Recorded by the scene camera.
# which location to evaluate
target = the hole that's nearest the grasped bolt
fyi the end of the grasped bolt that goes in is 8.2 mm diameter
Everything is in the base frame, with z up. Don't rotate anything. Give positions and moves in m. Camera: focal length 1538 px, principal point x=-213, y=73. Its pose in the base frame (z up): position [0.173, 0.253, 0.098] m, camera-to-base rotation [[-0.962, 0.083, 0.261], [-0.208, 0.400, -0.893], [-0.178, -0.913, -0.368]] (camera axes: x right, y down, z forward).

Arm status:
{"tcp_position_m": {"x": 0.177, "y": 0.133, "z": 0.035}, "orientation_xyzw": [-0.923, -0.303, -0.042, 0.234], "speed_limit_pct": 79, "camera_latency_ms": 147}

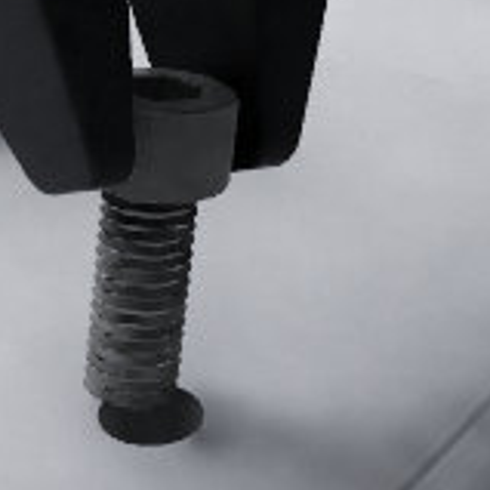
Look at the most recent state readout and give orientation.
[-0.923, -0.303, -0.042, 0.234]
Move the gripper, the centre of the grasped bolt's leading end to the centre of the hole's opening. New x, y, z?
{"x": 0.175, "y": 0.135, "z": 0.034}
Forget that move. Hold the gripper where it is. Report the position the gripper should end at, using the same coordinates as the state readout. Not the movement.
{"x": 0.177, "y": 0.133, "z": 0.035}
